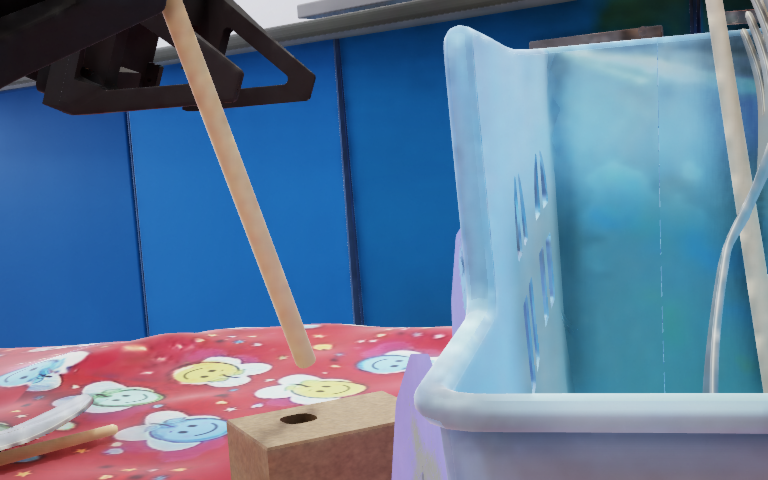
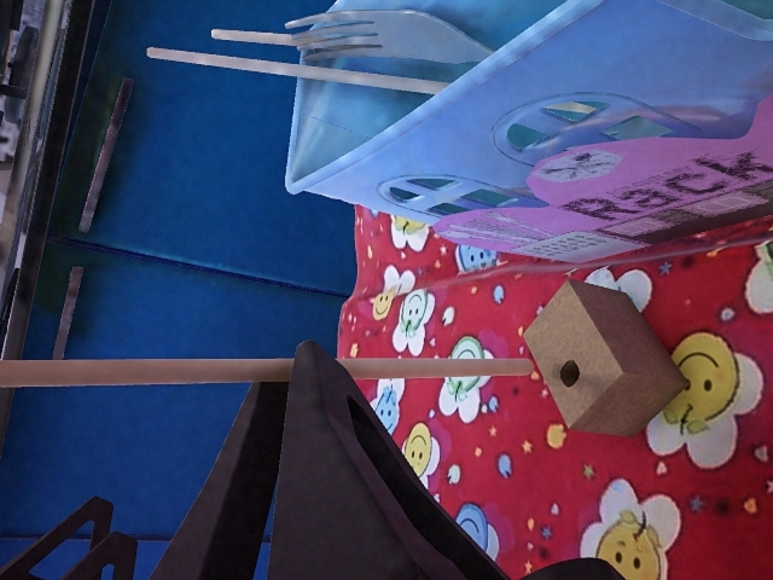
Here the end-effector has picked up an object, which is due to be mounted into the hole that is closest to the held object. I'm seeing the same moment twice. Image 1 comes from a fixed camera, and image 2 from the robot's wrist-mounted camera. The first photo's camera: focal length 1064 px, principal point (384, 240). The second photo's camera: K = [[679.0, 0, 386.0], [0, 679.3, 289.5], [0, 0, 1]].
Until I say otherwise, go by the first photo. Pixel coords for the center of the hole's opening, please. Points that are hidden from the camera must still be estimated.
(298, 418)
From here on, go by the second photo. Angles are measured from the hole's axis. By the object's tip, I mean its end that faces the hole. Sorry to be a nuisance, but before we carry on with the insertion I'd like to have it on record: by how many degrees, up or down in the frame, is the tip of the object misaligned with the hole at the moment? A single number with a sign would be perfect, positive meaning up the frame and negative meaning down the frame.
+5.2°
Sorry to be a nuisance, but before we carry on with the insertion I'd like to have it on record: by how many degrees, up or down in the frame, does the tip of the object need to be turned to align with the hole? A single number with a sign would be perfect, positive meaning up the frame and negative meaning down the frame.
-5.2°
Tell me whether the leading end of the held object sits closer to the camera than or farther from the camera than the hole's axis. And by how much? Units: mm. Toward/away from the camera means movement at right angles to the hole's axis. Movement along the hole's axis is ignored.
farther, 7 mm
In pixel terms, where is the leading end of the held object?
(527, 366)
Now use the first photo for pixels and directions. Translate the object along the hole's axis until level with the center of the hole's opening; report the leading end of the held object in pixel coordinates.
(310, 410)
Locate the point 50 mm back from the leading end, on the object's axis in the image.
(235, 174)
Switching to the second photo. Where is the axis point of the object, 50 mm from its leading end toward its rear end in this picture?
(434, 368)
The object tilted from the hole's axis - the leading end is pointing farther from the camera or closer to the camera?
farther
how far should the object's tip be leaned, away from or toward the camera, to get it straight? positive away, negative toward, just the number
-22.0°
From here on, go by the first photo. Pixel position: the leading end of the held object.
(306, 363)
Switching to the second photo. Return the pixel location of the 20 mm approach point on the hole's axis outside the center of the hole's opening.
(520, 365)
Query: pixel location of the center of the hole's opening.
(569, 373)
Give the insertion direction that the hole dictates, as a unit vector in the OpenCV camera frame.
[0.88, 0.18, 0.45]
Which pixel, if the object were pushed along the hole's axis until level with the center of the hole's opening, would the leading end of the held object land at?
(555, 371)
